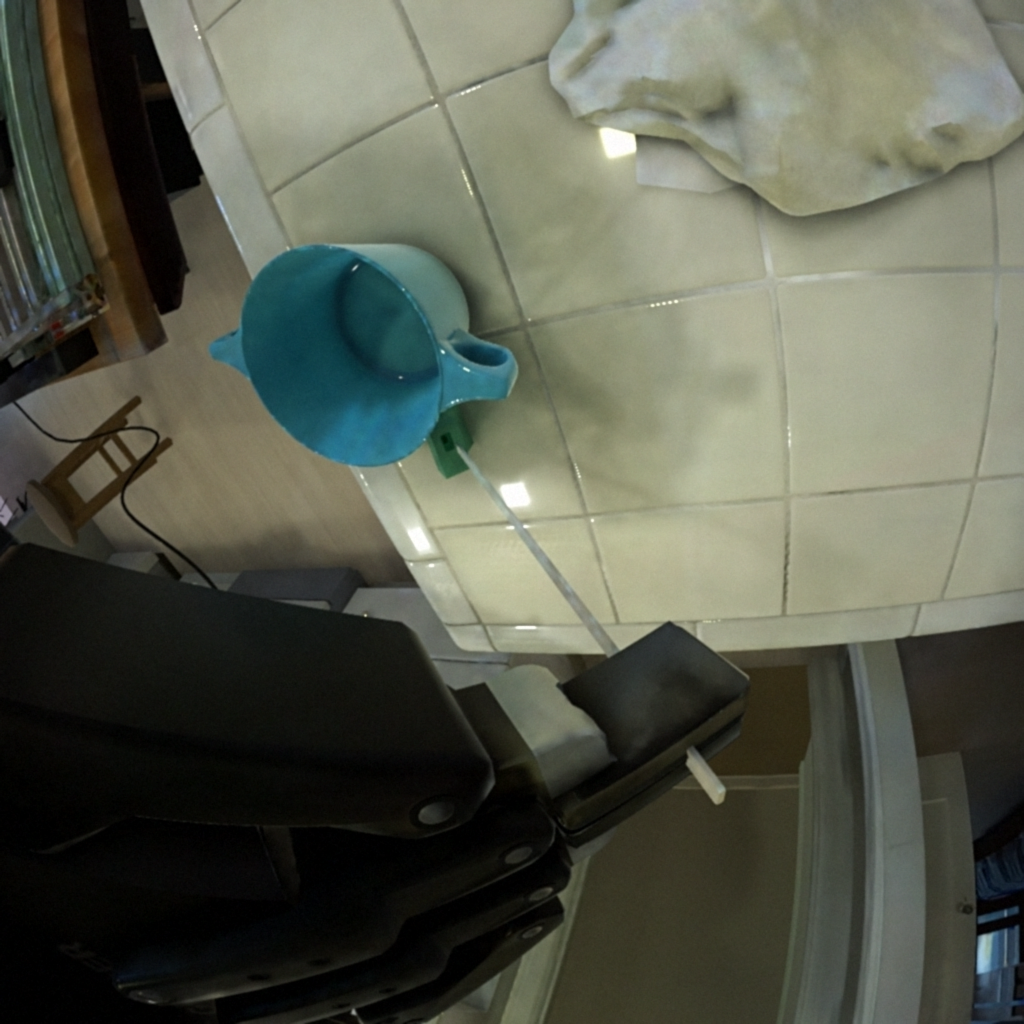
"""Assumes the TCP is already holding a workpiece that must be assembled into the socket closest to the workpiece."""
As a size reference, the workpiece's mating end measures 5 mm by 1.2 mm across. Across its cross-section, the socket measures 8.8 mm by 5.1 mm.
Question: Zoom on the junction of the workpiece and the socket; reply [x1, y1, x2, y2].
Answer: [410, 390, 510, 490]
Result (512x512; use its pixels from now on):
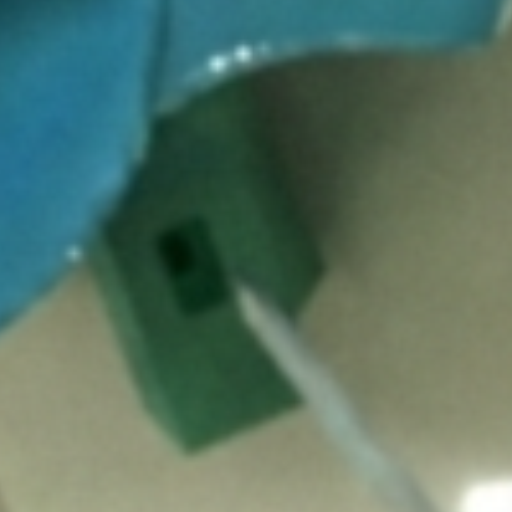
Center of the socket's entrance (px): (193, 266)
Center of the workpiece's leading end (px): (245, 293)
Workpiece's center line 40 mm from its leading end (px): (364, 451)
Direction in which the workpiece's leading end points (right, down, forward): [-0.30, -0.39, 0.87]
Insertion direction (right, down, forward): [-0.38, -0.35, 0.86]
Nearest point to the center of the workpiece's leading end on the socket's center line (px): (257, 321)
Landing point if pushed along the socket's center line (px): (181, 240)

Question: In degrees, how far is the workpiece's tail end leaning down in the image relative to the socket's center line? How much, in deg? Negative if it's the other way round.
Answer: 2

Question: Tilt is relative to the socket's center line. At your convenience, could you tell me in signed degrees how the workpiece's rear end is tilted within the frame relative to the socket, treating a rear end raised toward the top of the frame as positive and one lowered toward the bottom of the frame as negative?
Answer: -2°

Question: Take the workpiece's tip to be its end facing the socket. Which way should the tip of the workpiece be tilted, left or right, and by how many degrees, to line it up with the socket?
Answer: Left, 4 degrees

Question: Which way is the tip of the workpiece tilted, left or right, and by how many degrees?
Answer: Right, 4 degrees

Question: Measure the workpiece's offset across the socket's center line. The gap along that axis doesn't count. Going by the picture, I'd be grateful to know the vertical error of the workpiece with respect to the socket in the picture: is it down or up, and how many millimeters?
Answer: Up, 2.6 mm

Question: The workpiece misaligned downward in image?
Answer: No

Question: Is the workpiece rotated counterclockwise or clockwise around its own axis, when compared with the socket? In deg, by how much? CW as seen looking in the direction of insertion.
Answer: Clockwise, 4 deg
